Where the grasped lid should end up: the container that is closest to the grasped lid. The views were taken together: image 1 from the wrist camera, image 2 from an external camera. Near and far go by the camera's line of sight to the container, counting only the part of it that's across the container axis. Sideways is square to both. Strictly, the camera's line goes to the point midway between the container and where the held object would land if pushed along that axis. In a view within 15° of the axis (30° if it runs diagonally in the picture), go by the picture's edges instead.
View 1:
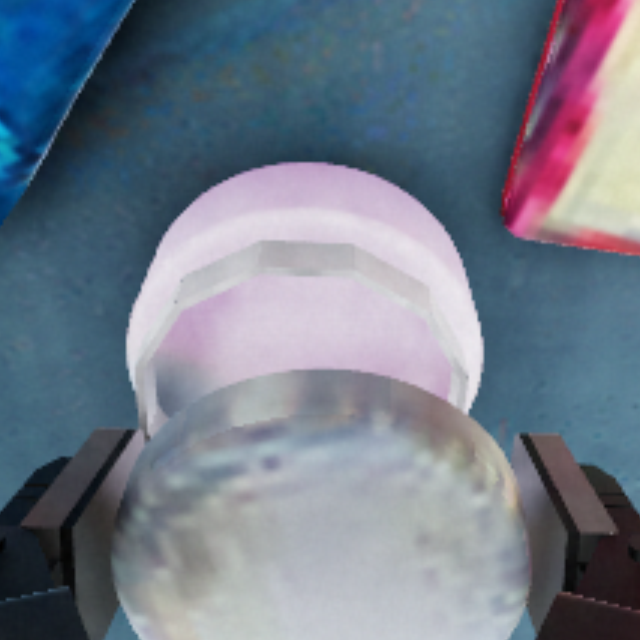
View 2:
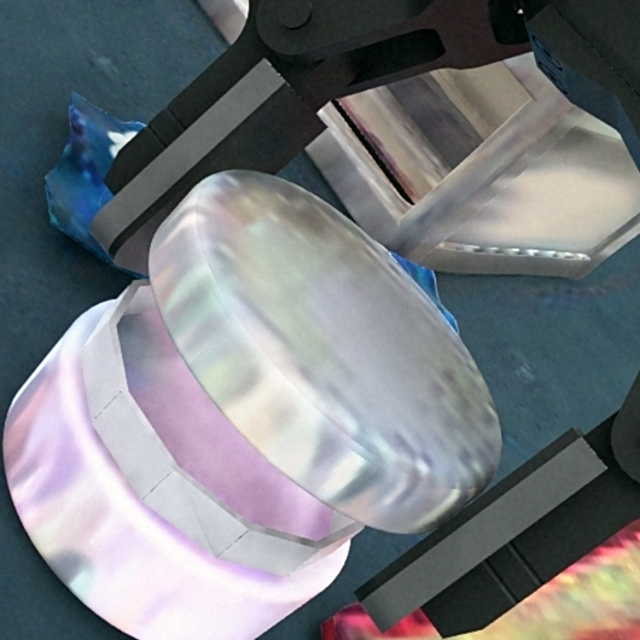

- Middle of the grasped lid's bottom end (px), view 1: (324, 533)
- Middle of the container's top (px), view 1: (301, 407)
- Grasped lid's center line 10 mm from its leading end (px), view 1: (322, 584)
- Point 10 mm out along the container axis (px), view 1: (298, 449)
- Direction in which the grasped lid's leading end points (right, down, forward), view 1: [-0.02, -0.50, 0.87]
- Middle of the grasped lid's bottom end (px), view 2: (310, 360)
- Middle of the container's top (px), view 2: (247, 401)
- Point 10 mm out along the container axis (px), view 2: (286, 364)
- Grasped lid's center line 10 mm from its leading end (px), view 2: (356, 317)
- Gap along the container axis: 18.6 mm
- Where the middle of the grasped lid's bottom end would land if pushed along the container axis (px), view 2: (232, 432)
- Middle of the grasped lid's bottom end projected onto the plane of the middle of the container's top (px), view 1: (326, 449)

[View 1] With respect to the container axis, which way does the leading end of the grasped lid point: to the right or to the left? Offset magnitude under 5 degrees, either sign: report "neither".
neither

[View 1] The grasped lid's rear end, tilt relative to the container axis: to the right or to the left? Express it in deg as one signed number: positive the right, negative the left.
0

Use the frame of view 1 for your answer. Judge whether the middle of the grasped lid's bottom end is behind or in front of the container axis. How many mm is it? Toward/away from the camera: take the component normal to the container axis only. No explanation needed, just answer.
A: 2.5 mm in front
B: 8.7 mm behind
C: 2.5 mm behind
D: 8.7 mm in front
B

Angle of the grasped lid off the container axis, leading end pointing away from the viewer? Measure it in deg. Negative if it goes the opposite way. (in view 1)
3

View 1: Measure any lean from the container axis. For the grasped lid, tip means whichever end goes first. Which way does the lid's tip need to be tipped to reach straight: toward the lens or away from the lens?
Toward the lens, by 3°.

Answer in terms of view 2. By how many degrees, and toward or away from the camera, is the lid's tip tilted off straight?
3 degrees, toward the camera.

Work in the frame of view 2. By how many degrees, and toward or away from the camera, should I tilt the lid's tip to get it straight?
3 degrees, away from the camera.
